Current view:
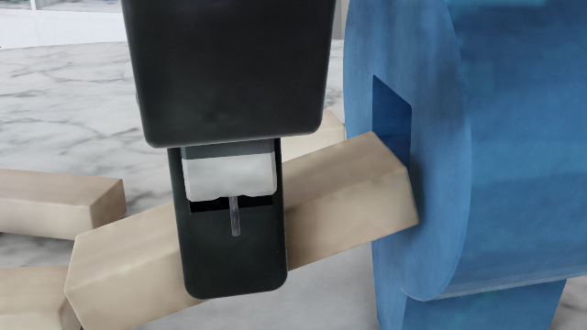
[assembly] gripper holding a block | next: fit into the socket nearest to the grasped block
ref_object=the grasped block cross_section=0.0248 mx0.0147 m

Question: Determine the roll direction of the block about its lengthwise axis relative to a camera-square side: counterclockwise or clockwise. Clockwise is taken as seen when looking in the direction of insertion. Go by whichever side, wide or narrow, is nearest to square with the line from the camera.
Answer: Clockwise

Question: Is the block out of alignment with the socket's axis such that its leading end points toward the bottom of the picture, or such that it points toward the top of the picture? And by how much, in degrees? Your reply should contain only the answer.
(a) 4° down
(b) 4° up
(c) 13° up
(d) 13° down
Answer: c

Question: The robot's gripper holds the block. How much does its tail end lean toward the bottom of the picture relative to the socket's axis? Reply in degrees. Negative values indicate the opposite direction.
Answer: 13

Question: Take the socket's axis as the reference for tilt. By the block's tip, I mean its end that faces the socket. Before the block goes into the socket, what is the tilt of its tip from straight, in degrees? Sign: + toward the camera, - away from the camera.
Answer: +7°

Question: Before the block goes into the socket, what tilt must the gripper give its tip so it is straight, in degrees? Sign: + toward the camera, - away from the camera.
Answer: -7°

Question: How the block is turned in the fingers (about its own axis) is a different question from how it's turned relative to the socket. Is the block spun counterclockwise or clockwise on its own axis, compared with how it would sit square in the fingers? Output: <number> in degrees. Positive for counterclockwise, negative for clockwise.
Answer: 2

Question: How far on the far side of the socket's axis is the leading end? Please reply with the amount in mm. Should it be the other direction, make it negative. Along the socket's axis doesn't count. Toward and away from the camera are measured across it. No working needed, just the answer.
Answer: -8.2

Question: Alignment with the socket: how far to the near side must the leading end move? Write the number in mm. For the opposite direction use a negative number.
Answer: -8.2

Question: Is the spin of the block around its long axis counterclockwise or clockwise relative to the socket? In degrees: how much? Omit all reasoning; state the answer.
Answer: Counterclockwise, 2°
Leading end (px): (395, 174)
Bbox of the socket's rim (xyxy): [371, 73, 412, 178]
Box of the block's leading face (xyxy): [372, 129, 421, 224]
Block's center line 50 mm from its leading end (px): (190, 248)
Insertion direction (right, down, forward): [0.98, -0.11, 0.18]
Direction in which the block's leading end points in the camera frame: [0.94, -0.33, 0.06]
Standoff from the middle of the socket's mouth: 2.7 mm
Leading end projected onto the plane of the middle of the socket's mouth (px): (407, 172)
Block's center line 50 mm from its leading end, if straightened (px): (177, 200)
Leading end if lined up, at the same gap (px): (379, 124)
